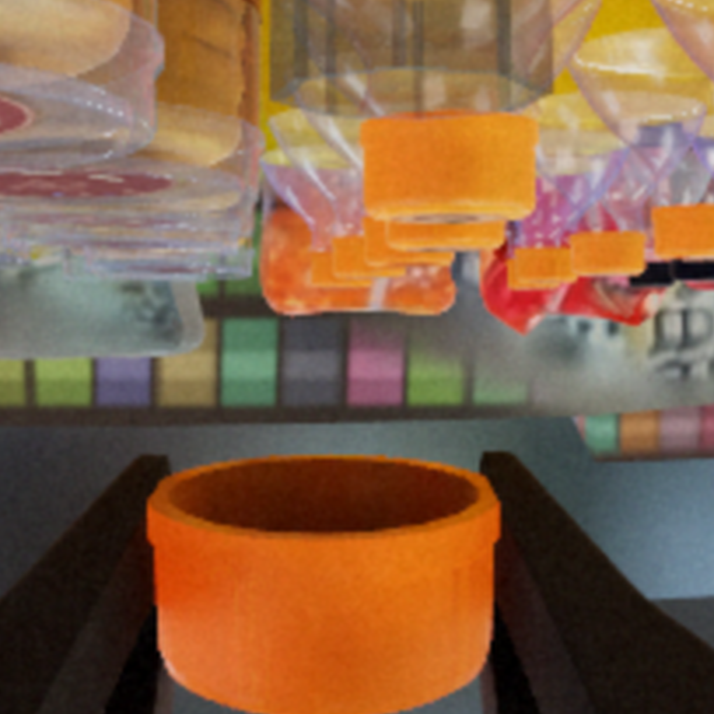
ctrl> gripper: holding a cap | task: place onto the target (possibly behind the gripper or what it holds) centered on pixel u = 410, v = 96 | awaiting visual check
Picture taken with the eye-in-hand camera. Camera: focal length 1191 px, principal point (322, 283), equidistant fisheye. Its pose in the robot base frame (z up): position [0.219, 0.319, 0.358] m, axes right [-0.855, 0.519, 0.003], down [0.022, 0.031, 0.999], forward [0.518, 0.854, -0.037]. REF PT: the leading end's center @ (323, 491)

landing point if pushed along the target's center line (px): (322, 91)
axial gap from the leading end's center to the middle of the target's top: 35.8 mm
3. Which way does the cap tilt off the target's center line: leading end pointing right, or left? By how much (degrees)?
0 deg
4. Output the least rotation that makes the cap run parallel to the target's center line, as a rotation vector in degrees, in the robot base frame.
[5, -3, 0]
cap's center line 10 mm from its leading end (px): (324, 597)
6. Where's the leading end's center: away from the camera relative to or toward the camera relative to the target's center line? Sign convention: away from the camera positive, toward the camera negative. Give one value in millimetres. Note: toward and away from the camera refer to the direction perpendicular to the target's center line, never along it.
-2.7
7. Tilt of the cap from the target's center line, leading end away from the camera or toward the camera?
toward
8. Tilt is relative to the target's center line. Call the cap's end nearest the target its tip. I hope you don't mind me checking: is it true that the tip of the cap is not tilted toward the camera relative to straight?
No
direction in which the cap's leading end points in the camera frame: [-0.01, -1.00, -0.07]
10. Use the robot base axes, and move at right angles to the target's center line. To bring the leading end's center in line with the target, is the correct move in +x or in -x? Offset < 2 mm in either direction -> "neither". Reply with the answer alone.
-x
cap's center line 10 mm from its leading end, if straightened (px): (323, 600)
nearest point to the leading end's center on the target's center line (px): (412, 487)
